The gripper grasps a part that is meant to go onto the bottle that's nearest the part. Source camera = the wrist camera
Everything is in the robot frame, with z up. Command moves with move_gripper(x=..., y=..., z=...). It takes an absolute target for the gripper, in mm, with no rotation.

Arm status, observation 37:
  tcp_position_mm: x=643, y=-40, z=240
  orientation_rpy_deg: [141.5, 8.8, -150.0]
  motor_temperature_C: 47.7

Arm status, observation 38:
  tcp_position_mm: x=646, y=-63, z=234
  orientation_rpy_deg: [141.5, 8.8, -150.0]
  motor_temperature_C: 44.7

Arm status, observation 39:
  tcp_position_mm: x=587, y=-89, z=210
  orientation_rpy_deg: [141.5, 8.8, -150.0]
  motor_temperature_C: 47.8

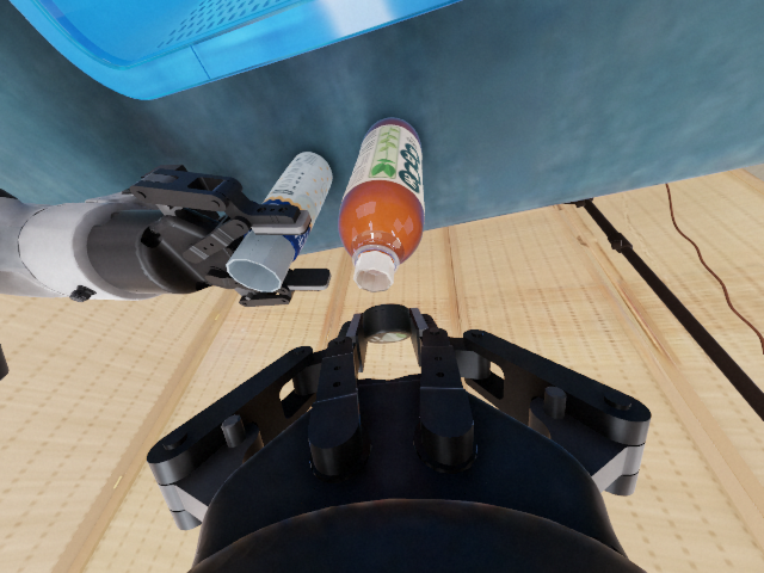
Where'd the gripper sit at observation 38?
x=646, y=-63, z=234

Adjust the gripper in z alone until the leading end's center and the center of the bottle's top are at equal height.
move_gripper(x=587, y=-89, z=199)
